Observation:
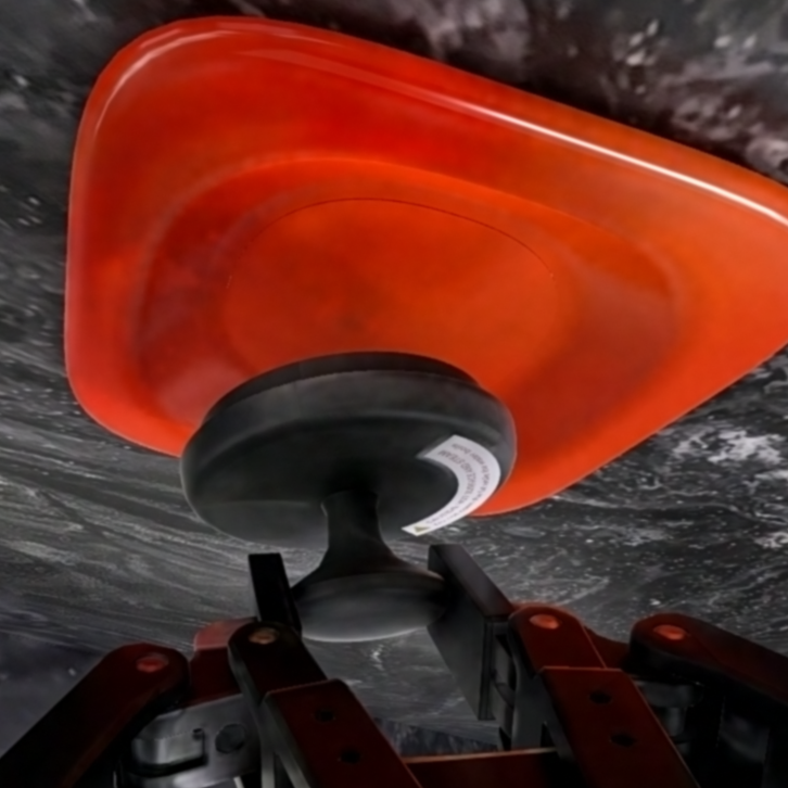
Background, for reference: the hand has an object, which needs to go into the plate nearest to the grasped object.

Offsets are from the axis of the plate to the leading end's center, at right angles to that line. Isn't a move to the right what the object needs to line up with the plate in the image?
Yes
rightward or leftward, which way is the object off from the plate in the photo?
leftward
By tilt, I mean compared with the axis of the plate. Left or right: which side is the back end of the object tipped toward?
Right
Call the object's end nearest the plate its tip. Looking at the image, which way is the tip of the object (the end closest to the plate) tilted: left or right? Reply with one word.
left
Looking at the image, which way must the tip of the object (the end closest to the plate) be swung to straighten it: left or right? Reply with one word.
right
